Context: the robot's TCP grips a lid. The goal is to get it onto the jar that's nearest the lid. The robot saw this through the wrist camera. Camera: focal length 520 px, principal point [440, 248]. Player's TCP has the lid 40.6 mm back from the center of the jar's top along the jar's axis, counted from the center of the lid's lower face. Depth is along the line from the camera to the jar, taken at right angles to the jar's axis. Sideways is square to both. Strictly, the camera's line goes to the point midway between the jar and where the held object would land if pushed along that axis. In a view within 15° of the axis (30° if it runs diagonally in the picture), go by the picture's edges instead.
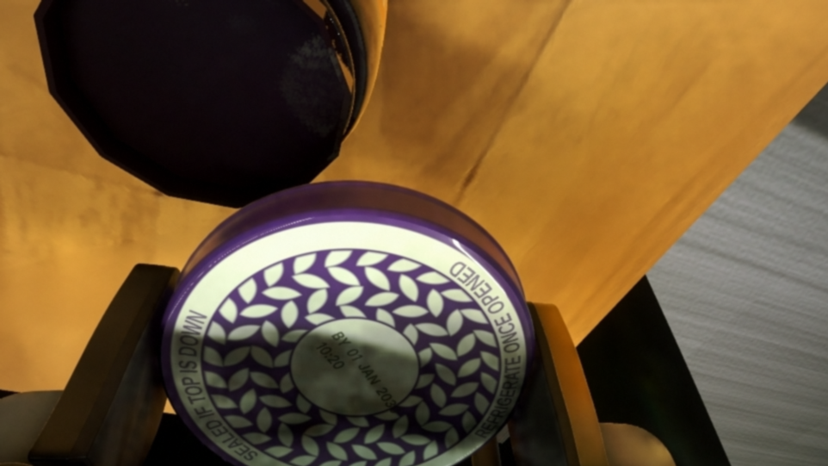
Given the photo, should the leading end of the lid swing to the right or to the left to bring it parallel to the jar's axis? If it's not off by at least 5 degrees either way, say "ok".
ok
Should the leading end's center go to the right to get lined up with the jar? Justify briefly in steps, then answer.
Leading end at [356, 339], jar at [203, 93]
Gap along the axis ≈ 40.6 mm
Pushed straight on, it lands at [365, 209]
Its miss has a component of 185.3 px to the right
Scale that way ≈ 4.59 px/mm
Offset = 185.3 / 4.59 = 40.4 mm
Final answer: no
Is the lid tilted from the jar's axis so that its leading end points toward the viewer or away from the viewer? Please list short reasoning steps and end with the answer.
If it were straight, the lid would be seen about 53° from end-on
It's seen about 40° from end-on
Its tail end leans 53 - 40 = 13° toward the viewer, so its leading end points away from the viewer
Final answer: away
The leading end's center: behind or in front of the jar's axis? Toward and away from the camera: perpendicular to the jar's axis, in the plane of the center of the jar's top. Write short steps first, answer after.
Leading end at [356, 339], jar at [203, 93]
Gap along the axis ≈ 40.6 mm
Pushed straight on, it lands at [365, 209]
Its miss has a component of 64.3 px away from the viewer
Scale that way ≈ 3.62 px/mm
Offset = 64.3 / 3.62 = 17.8 mm
Final answer: behind
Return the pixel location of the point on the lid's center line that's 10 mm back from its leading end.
[355, 376]
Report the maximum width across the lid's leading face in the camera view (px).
354
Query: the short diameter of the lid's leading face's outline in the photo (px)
277
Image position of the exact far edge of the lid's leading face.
[311, 452]
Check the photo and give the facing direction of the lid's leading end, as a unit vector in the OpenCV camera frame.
[-0.11, -0.50, 0.86]
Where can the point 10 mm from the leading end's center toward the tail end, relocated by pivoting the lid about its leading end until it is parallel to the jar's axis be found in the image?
[353, 384]
